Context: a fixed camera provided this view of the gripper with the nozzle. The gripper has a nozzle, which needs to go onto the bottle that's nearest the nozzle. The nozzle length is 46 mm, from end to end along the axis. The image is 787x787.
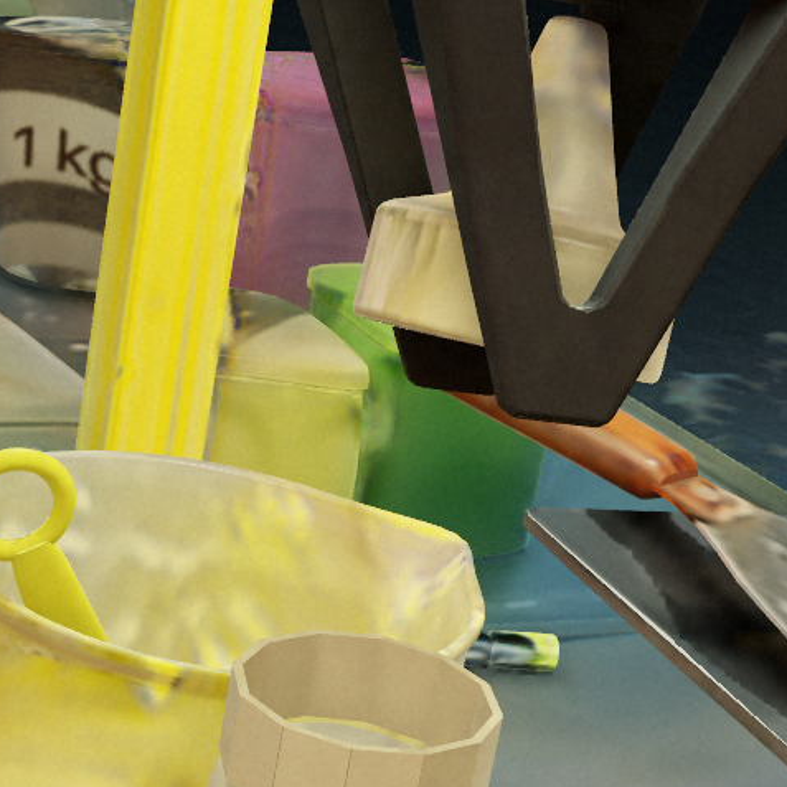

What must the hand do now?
Tilt the nozzle's upper end 16.6° toward the viewer, pivoting on its lower end. Move the nozzle 9.9 mm to the left and 5.3 mm toward the viewer. Then slide it straight on.
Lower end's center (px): (504, 354)
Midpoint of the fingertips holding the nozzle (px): (500, 407)
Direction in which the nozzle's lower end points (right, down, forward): [-0.19, 0.98, 0.07]
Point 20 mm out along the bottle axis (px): (391, 561)
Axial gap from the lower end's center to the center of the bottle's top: 50.9 mm
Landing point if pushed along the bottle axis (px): (438, 687)
